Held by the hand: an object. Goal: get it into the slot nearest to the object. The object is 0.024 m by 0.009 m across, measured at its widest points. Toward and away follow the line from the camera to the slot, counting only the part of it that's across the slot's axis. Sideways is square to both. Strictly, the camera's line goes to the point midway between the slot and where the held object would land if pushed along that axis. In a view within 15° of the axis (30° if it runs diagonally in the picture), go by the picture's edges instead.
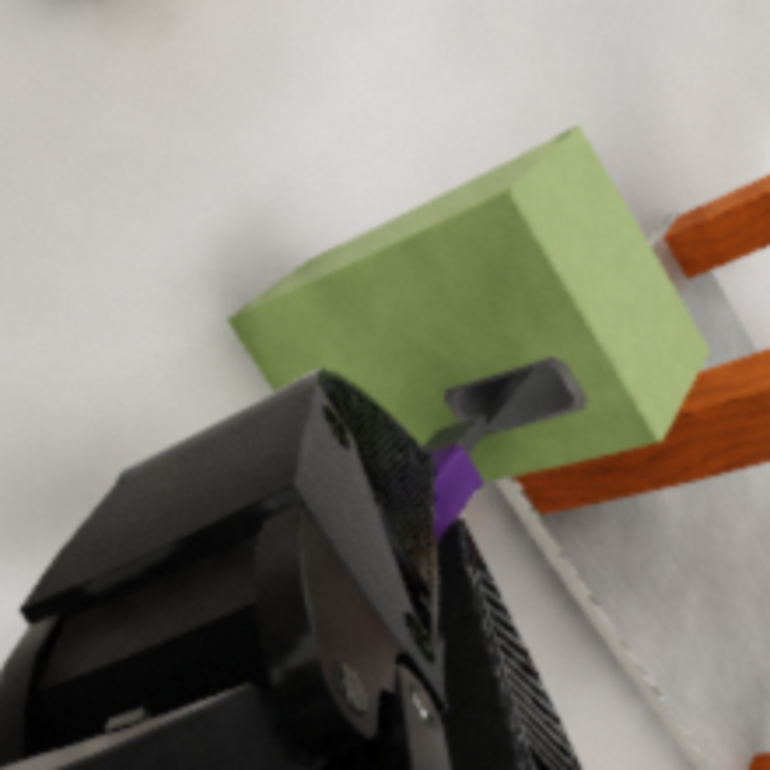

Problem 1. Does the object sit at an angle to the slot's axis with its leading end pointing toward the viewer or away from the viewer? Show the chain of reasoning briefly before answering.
Leading end at (470, 421)
10 mm back along its center line: (445, 450)
If it were straight, that would be at (443, 452)
The difference has a component of 3.2 px toward the viewer
At about 3.58 px/mm, that's 3.2 / 3.58 = 0.9 mm
Its back end leans asin(0.9 / 10) = 5° that way, so its leading end points away from the viewer
Answer: away

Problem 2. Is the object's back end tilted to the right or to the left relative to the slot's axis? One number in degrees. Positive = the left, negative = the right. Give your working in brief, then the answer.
Leading end at (470, 421)
10 mm back along its center line: (445, 450)
If it were straight, that would be at (443, 452)
The difference has a component of 0.1 px to the right
At about 5.56 px/mm, that's 0.1 / 5.56 = 0.0 mm
Its back end leans asin(0.0 / 10) = 0° that way
Answer: 0

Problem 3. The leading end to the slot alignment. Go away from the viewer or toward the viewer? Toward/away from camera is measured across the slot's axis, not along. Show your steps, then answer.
Leading end at (470, 421), slot at (512, 399)
Gap along the axis ≈ 2.3 mm
Pushed straight in, it lands at (476, 414)
Its miss has a component of 33.6 px away from the viewer
Scale that way ≈ 3.75 px/mm
Offset = 33.6 / 3.75 = 9.0 mm
Answer: toward

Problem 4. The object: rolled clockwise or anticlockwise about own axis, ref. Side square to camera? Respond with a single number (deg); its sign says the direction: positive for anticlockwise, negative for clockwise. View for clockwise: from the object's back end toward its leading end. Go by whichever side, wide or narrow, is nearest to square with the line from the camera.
-25

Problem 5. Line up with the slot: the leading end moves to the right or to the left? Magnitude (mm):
3.5 mm right

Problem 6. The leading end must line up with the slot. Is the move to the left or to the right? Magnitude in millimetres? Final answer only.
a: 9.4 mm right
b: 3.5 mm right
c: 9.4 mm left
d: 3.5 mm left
b

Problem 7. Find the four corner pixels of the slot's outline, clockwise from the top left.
(450, 393), (552, 362), (579, 406), (476, 433)

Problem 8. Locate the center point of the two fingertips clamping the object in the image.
(375, 530)
